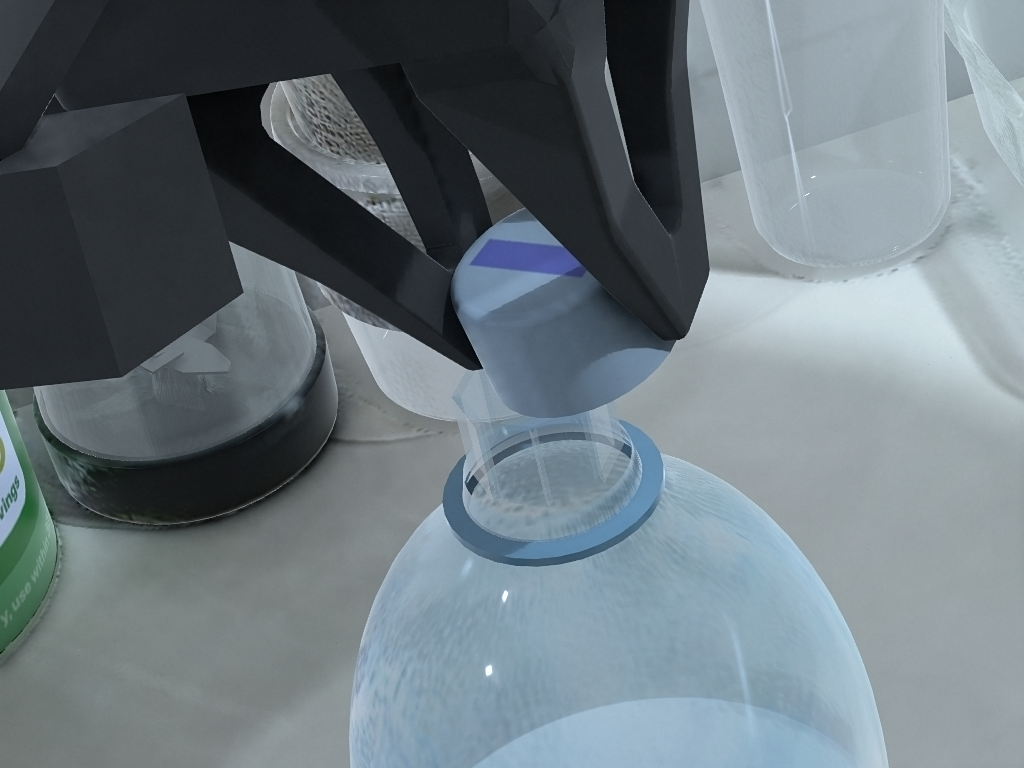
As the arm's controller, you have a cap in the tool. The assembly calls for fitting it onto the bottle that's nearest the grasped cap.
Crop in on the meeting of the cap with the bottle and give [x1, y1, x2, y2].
[280, 150, 750, 620]
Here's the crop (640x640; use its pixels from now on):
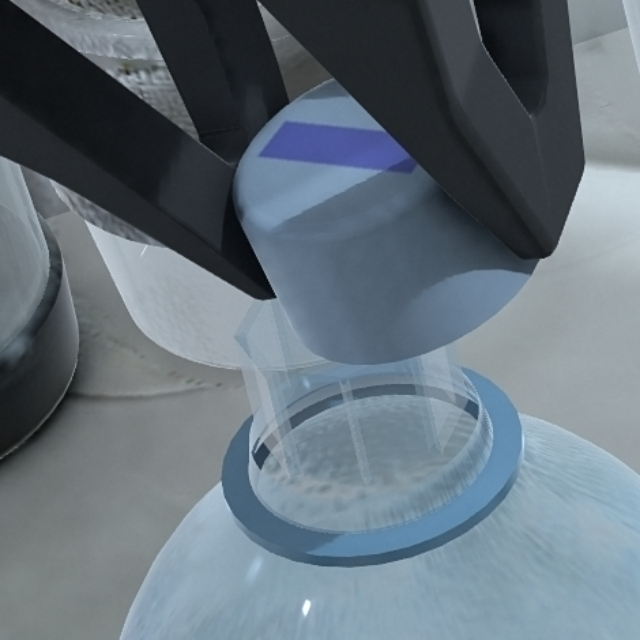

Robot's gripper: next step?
Swing the cap's back end 12.1° right, pivoting on its leading end. Move the cap 0.89 cm left and 0.38 cm away from the camera. Then guide it straight on.

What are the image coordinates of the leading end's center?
(416, 268)

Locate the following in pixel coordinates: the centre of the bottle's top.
(340, 318)

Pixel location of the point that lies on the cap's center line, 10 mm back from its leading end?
(380, 197)

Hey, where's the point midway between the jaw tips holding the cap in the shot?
(421, 236)

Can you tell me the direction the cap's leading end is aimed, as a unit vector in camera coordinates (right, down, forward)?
[0.38, 0.72, 0.57]

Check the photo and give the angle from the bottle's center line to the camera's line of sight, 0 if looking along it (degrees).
52.8

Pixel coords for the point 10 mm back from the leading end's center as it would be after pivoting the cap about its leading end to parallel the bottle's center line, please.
(400, 192)

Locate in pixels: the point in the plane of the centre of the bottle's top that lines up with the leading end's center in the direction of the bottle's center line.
(428, 321)
